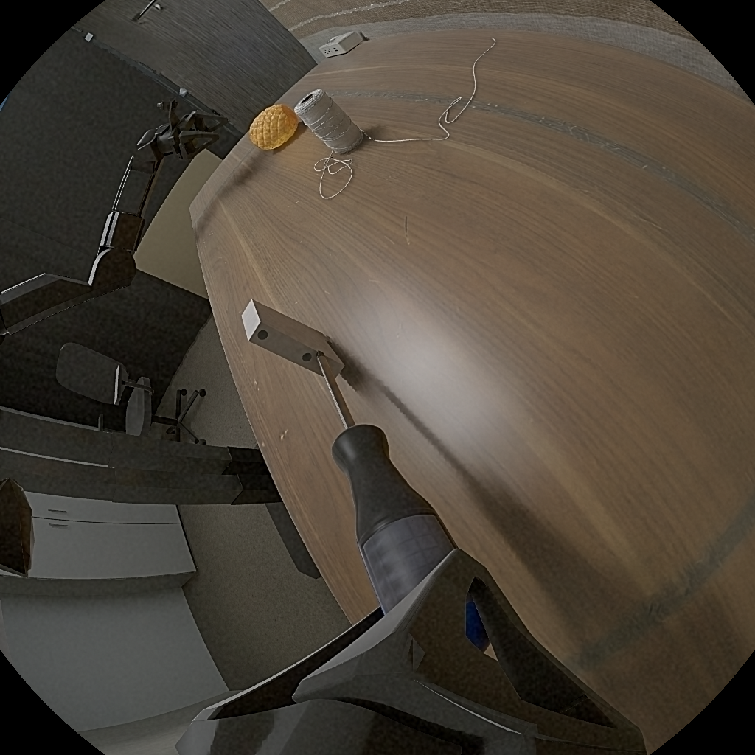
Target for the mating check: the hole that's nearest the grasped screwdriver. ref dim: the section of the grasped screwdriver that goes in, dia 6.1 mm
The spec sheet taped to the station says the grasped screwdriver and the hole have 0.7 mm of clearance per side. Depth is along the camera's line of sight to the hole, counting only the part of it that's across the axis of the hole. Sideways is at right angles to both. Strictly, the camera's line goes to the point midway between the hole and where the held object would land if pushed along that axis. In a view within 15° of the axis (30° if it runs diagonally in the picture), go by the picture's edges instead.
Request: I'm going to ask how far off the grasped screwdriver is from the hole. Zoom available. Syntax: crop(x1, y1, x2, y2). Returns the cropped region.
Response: crop(260, 310, 360, 410)
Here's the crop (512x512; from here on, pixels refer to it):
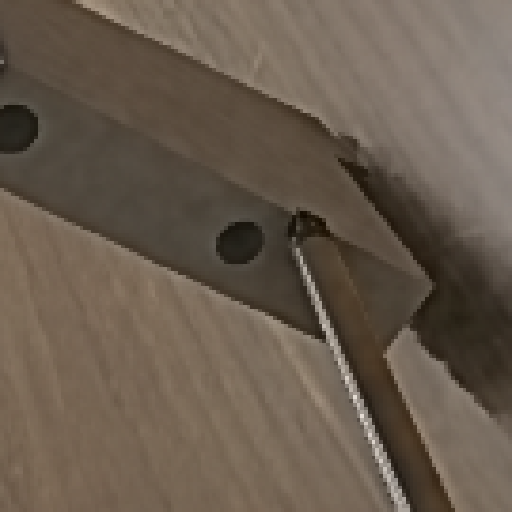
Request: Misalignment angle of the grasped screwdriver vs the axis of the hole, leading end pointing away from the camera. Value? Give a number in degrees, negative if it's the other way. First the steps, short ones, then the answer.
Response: If it were straight, the grasped screwdriver would be seen about 33° from end-on
It's seen about 27° from end-on
Its back end leans 33 - 27 = 6° closer to the camera, so its leading end points farther from the camera
Answer: +6
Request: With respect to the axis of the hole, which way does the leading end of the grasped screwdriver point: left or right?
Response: Right
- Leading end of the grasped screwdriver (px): (299, 212)
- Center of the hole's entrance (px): (240, 242)
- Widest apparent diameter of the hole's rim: 50 px
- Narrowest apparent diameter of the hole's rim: 41 px
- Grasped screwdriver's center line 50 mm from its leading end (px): (370, 385)
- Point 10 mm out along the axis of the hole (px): (259, 274)
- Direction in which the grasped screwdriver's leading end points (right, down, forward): [-0.33, -0.50, 0.80]
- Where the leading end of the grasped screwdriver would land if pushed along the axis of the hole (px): (298, 211)
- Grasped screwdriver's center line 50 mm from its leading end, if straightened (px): (423, 391)
